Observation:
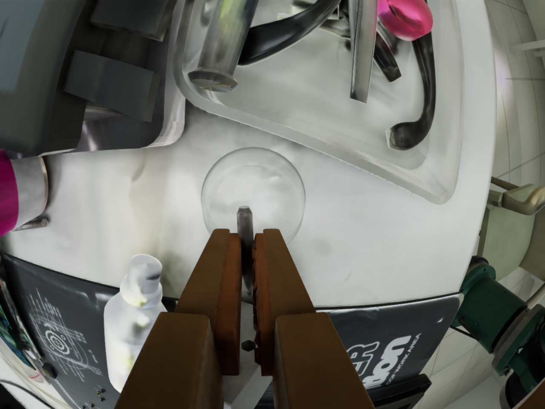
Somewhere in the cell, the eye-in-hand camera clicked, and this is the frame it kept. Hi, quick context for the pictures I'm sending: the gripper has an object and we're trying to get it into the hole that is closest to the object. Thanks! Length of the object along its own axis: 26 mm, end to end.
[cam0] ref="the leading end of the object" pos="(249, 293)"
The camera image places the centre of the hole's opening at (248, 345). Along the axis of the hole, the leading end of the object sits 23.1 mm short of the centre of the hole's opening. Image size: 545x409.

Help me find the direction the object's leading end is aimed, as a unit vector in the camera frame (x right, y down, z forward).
[0.01, 0.96, 0.26]
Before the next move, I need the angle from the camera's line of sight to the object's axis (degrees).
54 deg
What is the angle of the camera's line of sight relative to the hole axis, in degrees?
41 deg
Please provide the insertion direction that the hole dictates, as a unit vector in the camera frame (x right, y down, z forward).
[0.00, 0.96, 0.27]
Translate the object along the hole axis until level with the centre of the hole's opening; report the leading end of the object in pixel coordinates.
(253, 345)
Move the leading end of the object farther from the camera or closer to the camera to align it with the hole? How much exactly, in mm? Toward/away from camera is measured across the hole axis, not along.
0.0 mm
